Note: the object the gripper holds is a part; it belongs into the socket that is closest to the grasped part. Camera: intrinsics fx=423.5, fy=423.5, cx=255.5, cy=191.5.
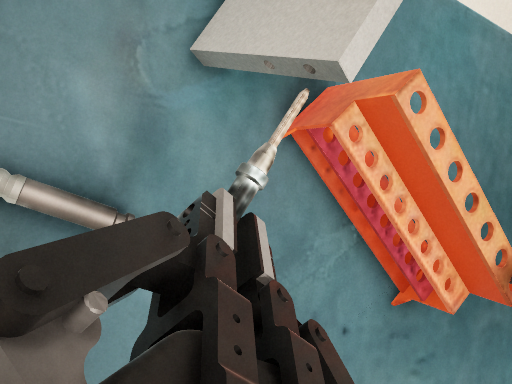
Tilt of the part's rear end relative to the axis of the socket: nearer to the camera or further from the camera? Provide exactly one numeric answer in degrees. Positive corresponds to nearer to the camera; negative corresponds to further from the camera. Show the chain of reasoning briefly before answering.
If it were straight, the part would be seen about 64° from end-on
It's seen about 58° from end-on
Its rear end leans 64 - 58 = 6° nearer to the camera, so its leading end points further from the camera
So: +6
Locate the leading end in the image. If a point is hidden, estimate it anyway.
(307, 89)
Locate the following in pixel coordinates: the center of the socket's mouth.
(309, 68)
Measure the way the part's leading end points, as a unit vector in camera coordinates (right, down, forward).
[0.51, -0.81, 0.30]
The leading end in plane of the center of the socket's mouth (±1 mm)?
No
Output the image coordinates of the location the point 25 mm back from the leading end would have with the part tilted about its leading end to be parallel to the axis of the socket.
(279, 133)
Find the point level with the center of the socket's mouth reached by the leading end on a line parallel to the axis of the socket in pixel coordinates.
(317, 74)
